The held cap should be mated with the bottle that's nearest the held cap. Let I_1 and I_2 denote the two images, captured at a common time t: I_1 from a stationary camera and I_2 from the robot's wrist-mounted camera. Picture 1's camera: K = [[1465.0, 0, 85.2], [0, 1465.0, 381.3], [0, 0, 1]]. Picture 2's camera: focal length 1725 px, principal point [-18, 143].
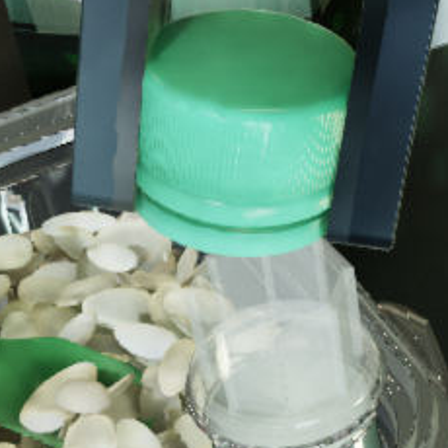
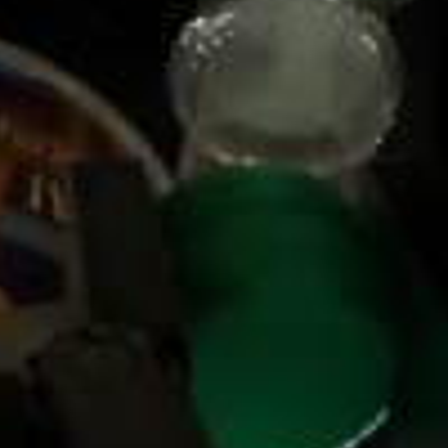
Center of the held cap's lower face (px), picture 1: [235, 195]
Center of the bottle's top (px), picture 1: [268, 281]
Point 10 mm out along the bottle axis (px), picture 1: [257, 217]
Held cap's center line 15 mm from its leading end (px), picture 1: [247, 82]
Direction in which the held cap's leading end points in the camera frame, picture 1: [-0.02, 0.76, 0.65]
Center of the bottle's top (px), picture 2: [273, 172]
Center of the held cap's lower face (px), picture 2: [243, 262]
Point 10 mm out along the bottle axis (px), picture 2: [266, 232]
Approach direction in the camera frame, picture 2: [0.20, -0.60, 0.77]
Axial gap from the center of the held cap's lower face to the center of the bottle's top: 14.1 mm
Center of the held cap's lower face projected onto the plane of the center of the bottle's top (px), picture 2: [254, 177]
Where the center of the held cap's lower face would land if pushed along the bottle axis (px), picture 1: [252, 287]

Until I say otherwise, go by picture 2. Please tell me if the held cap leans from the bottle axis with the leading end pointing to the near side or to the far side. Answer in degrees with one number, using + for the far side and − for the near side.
4

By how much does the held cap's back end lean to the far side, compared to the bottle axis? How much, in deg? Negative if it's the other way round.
-4

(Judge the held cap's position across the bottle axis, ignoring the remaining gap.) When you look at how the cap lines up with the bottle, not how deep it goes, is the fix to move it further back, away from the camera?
No

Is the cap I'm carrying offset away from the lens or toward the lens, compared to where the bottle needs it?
It's offset away from the lens.

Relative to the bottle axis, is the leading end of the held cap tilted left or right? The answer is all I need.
Left

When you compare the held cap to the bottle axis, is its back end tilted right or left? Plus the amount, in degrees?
Right, 13 degrees
